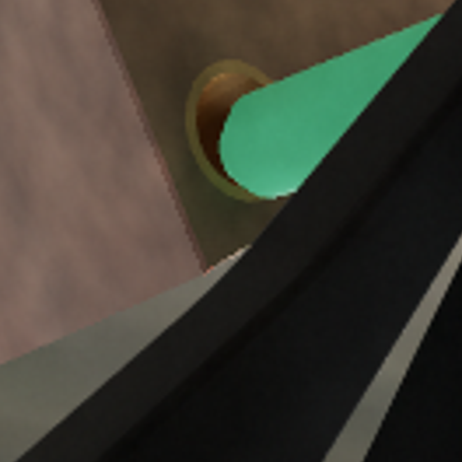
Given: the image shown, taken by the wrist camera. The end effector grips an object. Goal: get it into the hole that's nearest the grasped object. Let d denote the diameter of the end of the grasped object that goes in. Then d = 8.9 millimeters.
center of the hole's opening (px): [242, 129]
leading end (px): [241, 152]
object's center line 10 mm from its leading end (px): [327, 120]
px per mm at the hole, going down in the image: 12.0
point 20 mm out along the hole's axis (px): [399, 48]
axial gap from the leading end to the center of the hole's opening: 1.1 mm
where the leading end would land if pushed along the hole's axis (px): [233, 156]
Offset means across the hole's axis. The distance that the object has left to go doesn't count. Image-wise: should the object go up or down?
Up
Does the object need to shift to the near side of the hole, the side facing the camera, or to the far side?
far
